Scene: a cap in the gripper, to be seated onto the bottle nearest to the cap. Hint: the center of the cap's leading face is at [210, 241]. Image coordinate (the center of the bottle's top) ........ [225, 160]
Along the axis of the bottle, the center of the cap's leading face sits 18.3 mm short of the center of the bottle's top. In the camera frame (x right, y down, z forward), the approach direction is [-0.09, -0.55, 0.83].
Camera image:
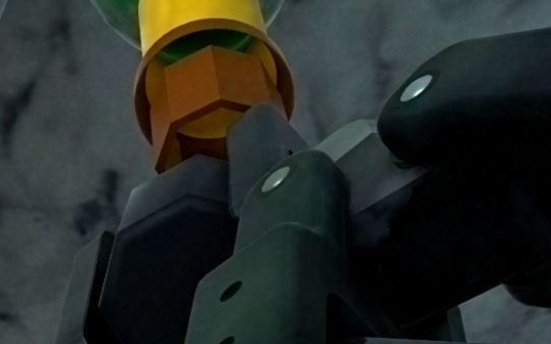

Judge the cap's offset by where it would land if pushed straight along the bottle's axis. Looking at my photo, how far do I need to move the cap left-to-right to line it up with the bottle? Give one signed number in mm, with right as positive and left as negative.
+4.1 mm

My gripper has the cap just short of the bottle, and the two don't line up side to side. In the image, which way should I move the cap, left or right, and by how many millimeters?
Right, 4.1 mm

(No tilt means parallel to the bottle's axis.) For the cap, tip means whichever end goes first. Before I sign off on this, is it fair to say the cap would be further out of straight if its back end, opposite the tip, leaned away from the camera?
No

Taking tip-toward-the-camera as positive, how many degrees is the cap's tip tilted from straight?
-17.0 degrees

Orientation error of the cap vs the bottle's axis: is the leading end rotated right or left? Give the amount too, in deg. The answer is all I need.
5.1 deg right

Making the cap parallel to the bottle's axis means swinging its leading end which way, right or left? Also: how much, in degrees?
5.1 deg left

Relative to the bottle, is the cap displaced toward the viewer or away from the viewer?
Away from the viewer

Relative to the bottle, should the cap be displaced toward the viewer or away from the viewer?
Toward the viewer
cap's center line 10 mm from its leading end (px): [207, 266]
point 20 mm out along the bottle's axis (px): [239, 235]
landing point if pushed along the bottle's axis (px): [200, 172]
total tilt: 17.7 deg
